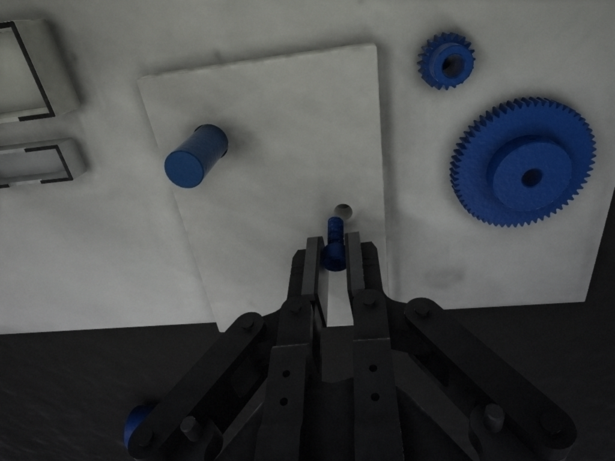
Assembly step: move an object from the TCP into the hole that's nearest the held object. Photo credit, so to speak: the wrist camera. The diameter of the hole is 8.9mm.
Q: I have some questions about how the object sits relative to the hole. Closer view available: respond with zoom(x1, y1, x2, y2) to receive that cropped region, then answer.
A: zoom(280, 180, 380, 280)
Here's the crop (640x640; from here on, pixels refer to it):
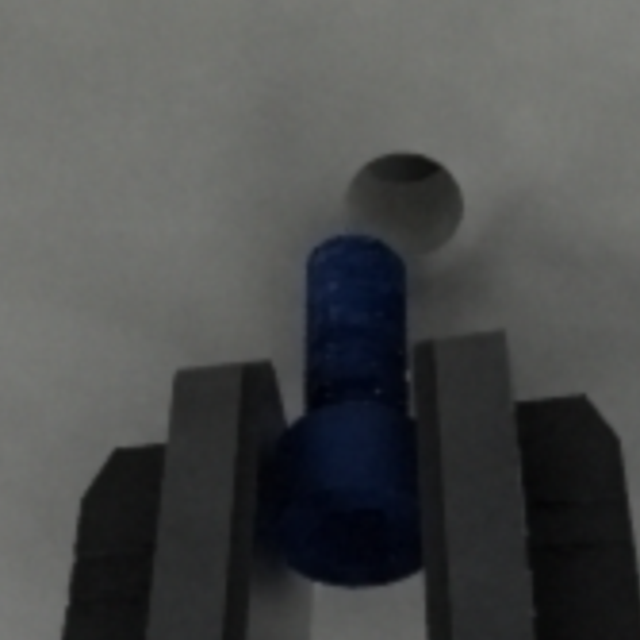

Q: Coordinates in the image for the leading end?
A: (355, 266)

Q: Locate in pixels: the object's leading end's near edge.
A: (355, 231)

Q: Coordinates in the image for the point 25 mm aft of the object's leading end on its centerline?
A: (356, 523)

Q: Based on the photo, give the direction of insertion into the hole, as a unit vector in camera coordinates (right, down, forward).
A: [0.07, -0.50, 0.87]

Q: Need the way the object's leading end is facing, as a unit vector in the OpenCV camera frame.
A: [0.04, -0.74, 0.67]

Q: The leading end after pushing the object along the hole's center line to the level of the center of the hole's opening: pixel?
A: (356, 252)

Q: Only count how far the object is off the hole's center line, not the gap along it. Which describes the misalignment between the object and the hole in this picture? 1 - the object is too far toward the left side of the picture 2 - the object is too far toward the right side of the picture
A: 1

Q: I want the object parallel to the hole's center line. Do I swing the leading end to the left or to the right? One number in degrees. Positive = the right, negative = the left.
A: +0.7

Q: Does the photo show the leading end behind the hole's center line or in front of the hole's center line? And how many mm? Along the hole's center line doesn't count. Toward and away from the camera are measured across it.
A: Behind, 4 mm

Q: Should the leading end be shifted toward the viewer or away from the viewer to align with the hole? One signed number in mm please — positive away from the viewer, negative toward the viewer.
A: -4

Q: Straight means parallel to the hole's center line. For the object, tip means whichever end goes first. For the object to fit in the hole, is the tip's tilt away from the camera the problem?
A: No
